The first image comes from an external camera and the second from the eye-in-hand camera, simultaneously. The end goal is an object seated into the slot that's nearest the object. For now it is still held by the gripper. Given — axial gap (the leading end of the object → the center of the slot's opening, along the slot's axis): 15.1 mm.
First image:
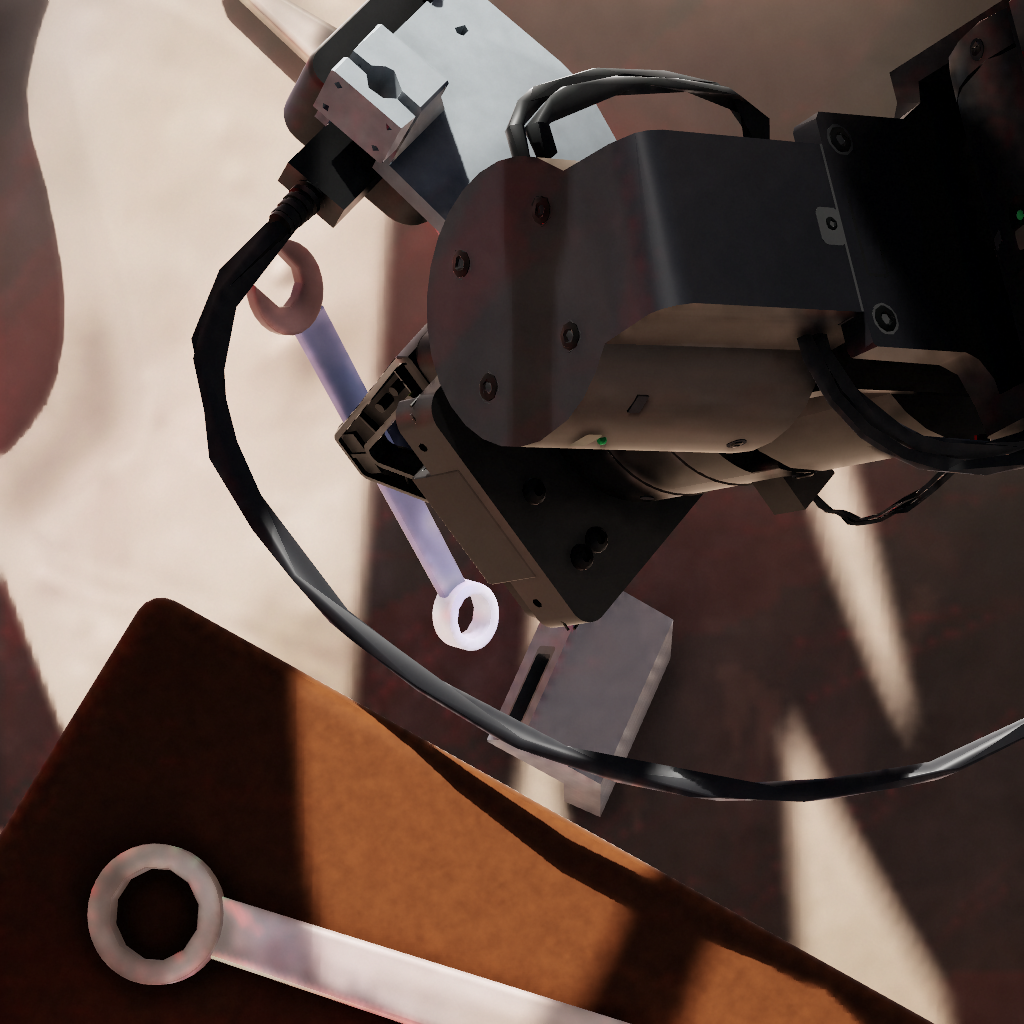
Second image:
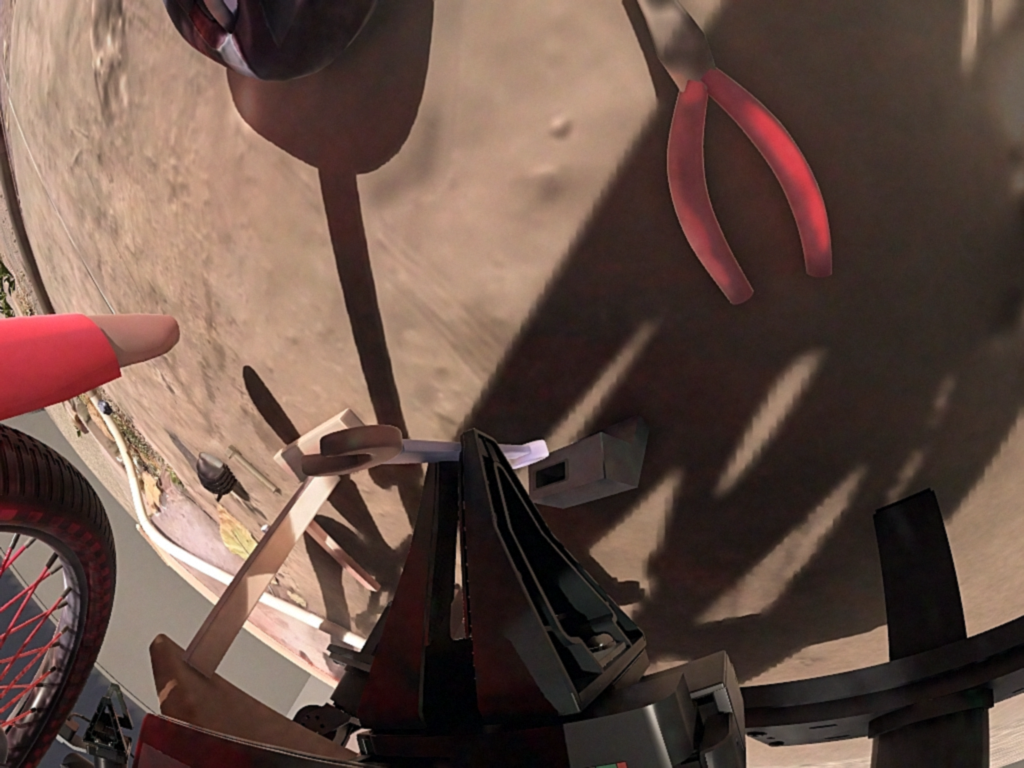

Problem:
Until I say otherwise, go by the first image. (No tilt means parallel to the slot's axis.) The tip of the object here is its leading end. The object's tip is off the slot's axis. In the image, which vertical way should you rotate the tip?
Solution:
Up

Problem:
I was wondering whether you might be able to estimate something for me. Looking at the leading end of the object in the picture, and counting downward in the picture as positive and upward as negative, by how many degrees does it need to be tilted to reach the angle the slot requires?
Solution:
-27°

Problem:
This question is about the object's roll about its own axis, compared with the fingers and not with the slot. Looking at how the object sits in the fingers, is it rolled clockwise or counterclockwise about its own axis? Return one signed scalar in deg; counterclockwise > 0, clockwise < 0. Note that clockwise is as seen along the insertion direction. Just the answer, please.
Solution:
-1

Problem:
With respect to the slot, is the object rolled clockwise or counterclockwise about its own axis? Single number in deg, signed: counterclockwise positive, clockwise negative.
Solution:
+8

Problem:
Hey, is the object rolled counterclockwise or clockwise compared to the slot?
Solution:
Counterclockwise

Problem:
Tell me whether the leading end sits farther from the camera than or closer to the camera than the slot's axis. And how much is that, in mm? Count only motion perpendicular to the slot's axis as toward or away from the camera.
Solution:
Farther, 6 mm

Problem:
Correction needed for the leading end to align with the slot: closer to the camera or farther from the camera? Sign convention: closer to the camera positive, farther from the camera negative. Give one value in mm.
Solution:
+6

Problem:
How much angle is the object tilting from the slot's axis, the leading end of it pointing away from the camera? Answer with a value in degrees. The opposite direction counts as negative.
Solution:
+15

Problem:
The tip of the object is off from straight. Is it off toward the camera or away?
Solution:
away
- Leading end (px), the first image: [480, 641]
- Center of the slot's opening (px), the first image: [529, 687]
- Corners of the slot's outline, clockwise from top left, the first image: [537, 653], [551, 653], [520, 722], [506, 722]
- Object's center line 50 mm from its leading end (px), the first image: [398, 488]
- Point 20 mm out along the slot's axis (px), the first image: [464, 651]
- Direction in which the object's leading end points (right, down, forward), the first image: [0.40, 0.76, 0.51]
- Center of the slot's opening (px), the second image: [550, 475]
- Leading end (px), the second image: [534, 454]
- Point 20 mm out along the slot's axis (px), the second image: [517, 466]
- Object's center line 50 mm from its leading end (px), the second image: [484, 455]
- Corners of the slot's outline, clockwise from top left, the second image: [535, 471], [564, 461], [565, 478], [535, 488]
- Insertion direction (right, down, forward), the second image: [0.75, 0.32, 0.58]
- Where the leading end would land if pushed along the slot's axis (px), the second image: [558, 461]
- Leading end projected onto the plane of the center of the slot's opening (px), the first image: [529, 668]

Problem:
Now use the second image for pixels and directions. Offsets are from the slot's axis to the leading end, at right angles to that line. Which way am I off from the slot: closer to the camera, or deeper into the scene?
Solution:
Closer to the camera.

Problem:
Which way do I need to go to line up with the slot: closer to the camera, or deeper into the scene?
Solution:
Deeper into the scene.
